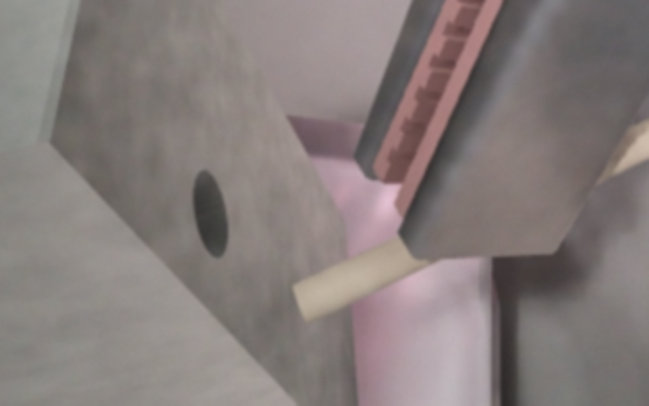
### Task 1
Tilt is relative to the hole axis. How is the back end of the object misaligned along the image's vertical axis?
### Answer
Tilted up

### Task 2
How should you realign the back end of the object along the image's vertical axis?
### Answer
Tilt it down

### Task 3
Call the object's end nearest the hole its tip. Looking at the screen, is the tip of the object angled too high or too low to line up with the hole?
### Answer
Too low

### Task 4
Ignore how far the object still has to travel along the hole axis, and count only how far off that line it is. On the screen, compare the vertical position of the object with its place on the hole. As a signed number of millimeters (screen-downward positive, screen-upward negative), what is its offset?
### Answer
+12.5 mm

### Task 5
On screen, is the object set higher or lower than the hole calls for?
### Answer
lower

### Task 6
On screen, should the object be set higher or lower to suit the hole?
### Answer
higher

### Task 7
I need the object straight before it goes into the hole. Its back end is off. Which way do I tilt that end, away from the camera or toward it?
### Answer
Toward the camera.
